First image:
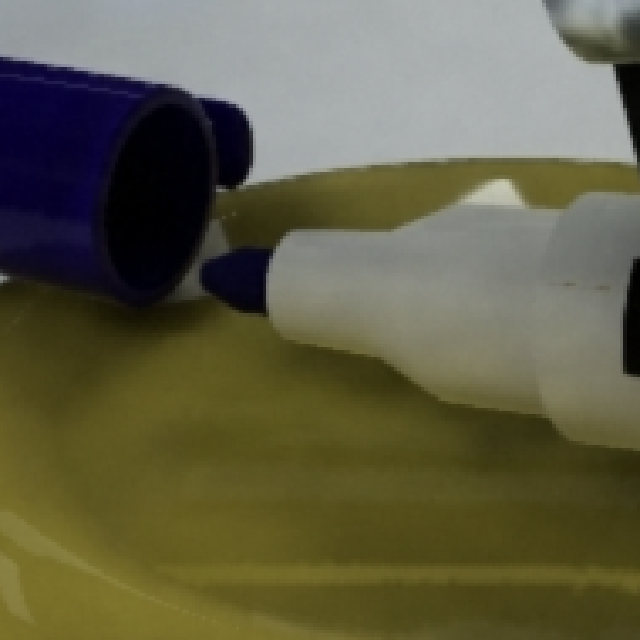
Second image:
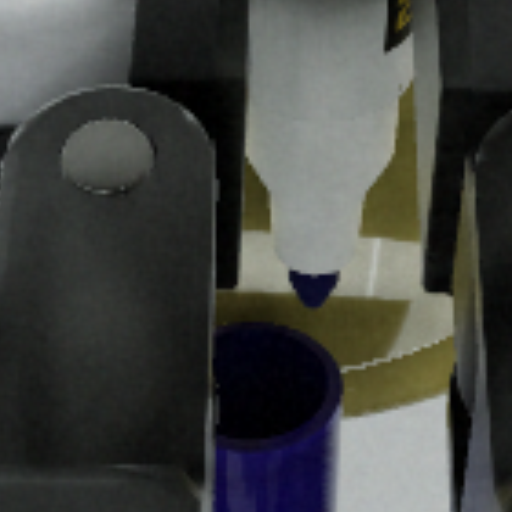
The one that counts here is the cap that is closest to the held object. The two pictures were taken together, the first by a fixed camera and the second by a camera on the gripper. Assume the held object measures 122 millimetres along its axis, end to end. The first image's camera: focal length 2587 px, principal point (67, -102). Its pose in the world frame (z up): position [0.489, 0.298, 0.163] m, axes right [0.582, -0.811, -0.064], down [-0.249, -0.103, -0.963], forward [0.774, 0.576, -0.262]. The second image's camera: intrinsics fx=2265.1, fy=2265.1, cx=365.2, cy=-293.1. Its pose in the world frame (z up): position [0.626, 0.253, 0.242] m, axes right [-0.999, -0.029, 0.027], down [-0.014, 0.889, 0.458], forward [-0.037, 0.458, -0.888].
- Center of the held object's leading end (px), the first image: (201, 274)
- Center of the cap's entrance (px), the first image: (159, 197)
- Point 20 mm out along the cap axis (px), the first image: (412, 251)
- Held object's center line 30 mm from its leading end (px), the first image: (612, 318)
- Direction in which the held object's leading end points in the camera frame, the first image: [-0.79, 0.00, 0.61]
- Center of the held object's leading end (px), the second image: (312, 303)
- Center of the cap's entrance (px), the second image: (251, 383)
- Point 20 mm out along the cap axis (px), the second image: (253, 198)
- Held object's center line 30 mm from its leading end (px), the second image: (322, 41)
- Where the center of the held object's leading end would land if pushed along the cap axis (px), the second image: (311, 363)
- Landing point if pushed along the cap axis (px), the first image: (119, 255)
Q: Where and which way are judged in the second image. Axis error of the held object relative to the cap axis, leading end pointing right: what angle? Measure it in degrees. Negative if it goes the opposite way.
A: 0
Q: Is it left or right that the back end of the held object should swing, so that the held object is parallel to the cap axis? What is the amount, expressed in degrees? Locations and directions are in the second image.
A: 0°
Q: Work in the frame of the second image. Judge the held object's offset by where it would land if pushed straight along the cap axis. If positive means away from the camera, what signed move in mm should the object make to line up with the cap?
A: -2 mm
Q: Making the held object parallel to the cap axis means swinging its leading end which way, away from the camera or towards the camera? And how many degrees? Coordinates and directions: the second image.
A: Towards, 7°
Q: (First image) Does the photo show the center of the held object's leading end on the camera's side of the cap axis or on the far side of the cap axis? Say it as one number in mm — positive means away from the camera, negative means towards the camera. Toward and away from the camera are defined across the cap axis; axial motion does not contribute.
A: -3
